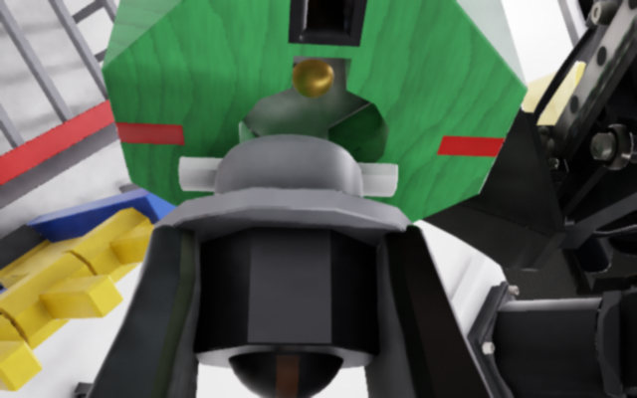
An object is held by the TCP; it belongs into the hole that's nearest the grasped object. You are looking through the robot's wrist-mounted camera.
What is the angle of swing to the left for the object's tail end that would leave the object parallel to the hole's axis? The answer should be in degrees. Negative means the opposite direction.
-0.5
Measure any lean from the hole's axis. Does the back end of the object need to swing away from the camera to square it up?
No
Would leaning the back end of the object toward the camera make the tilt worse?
No
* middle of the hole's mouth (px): (314, 139)
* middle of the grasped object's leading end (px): (289, 163)
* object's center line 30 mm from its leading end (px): (286, 346)
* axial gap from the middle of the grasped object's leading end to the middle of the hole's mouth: 5.3 mm
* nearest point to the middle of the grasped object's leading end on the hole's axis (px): (314, 163)
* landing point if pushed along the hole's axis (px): (289, 139)
